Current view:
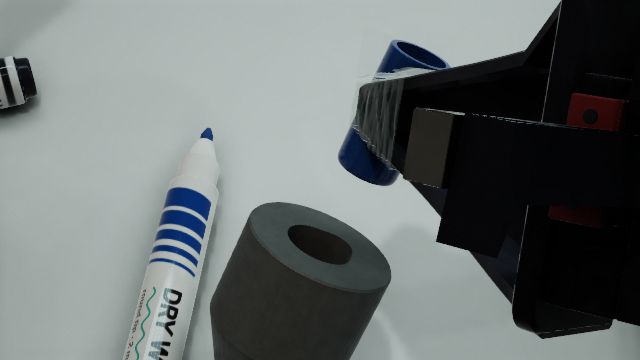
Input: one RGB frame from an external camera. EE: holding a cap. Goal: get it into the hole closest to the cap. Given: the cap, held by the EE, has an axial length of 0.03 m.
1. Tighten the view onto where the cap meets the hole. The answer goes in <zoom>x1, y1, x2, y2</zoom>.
<zoom>170, 0, 510, 340</zoom>
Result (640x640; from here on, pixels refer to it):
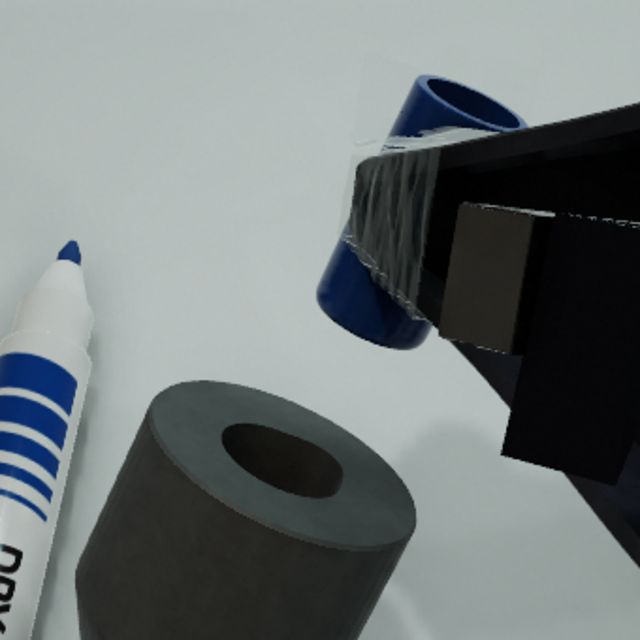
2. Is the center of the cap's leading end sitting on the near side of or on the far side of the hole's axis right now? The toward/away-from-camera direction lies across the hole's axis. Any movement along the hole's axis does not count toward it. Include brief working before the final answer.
Leading end at (371, 320), hole at (285, 459)
Gap along the axis ≈ 19.7 mm
Pushed straight in, it lands at (307, 451)
Its miss has a component of 17.2 px to the far side
Scale that way ≈ 3.22 px/mm
Offset = 17.2 / 3.22 = 5.3 mm
=> Far side
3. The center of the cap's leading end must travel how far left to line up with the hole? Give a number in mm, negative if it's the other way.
2.0
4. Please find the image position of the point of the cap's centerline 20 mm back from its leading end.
(440, 180)
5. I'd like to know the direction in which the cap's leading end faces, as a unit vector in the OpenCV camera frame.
[-0.40, 0.84, 0.36]
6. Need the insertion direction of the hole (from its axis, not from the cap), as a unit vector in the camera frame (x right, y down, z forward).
[-0.40, 0.84, 0.36]
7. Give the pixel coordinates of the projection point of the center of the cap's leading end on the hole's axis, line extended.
(350, 326)
